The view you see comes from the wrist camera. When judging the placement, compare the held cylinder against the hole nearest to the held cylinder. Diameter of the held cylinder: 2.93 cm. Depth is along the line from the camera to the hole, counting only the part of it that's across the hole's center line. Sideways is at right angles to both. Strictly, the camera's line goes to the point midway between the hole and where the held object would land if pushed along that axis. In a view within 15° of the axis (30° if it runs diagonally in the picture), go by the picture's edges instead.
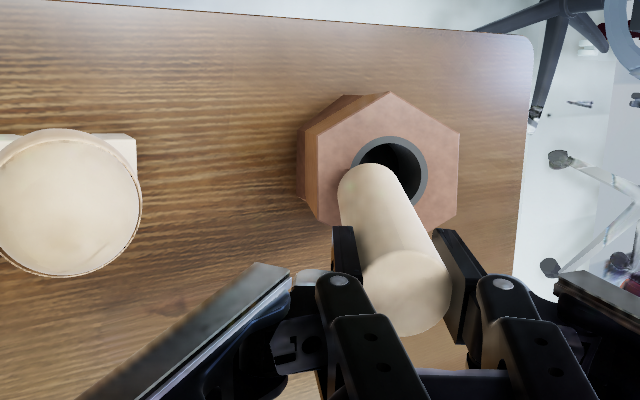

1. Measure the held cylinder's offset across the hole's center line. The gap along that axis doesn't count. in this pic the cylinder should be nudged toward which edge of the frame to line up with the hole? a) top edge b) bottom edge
a

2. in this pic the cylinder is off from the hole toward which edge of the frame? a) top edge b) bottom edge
b

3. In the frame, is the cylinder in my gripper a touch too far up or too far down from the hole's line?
down

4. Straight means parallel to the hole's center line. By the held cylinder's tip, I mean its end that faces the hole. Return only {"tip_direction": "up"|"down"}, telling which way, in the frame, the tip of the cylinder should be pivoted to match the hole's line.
{"tip_direction": "down"}

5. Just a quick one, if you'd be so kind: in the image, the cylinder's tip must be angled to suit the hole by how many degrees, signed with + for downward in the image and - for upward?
+12.2°

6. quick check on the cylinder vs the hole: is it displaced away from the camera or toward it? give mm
toward the camera, 5.7 mm
